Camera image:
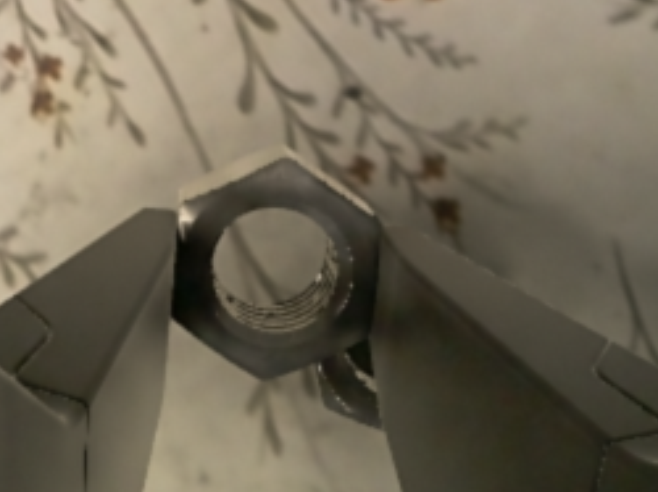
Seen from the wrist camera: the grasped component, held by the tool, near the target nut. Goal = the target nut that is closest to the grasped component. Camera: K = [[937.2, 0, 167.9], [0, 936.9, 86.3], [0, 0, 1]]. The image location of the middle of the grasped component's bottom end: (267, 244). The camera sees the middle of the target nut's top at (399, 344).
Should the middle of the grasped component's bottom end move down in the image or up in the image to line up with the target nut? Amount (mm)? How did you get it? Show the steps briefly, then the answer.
Leading end at (267, 244), target nut at (399, 344)
Gap along the axis ≈ 10.1 mm
Pushed straight on, it lands at (269, 239)
Its miss has a component of 103.1 px up in the image
Scale that way ≈ 7.62 px/mm
Offset = 103.1 / 7.62 = 13.5 mm
=> 13.5 mm down
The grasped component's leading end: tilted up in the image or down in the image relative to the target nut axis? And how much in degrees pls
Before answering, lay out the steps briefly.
Leading end at (267, 244)
10 mm back along its center line: (274, 268)
If it were straight, that would be at (265, 250)
The difference has a component of 17.5 px down in the image
At about 8.89 px/mm, that's 17.5 / 8.89 = 2.0 mm
Its back end leans asin(2.0 / 10) = 12° that way, so its leading end points up in the image
=> 12° up
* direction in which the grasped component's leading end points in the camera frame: [0.02, -0.10, 0.99]
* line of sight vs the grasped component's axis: 16°
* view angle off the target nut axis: 11°
